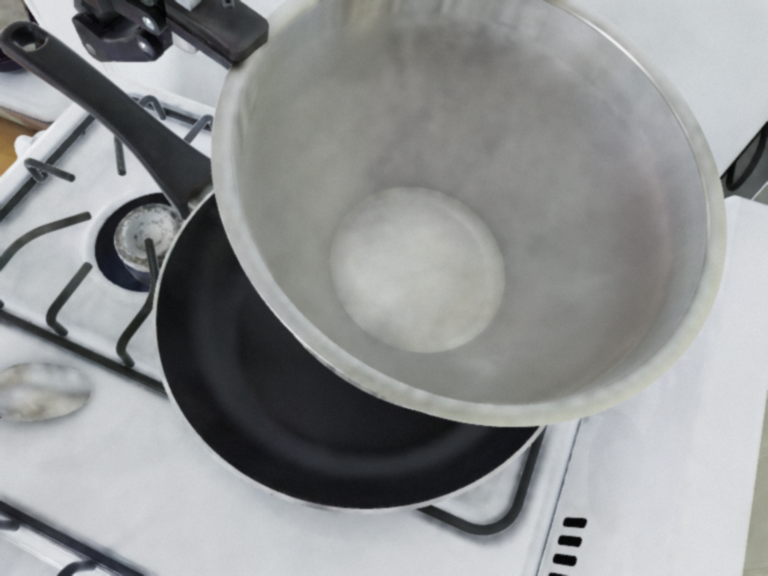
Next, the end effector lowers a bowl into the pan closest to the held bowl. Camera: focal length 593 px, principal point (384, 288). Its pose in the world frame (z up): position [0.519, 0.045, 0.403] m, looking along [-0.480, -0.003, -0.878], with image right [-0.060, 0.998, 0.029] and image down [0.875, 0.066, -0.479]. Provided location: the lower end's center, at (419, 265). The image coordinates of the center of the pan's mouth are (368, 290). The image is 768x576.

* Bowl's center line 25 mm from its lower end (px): (430, 247)
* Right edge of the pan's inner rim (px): (574, 308)
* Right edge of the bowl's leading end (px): (507, 279)
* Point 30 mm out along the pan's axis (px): (368, 266)
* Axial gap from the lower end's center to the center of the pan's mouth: 33.2 mm
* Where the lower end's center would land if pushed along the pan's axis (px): (415, 292)
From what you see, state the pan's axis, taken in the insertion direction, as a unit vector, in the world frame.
[0.00, 0.00, -1.00]
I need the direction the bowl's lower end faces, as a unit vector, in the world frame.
[-0.12, -0.16, -0.98]
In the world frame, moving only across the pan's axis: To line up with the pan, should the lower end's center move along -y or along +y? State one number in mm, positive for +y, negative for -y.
-29.8
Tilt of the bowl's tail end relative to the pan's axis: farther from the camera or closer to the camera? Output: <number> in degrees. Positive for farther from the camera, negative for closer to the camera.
-7
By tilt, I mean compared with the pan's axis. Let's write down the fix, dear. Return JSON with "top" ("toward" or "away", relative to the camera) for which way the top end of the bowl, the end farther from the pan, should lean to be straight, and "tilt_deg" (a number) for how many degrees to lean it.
{"top": "away", "tilt_deg": 7}
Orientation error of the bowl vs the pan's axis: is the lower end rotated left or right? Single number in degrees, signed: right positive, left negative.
-10
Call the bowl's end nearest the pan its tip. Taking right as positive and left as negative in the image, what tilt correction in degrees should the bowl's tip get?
10°
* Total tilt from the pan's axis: 12°
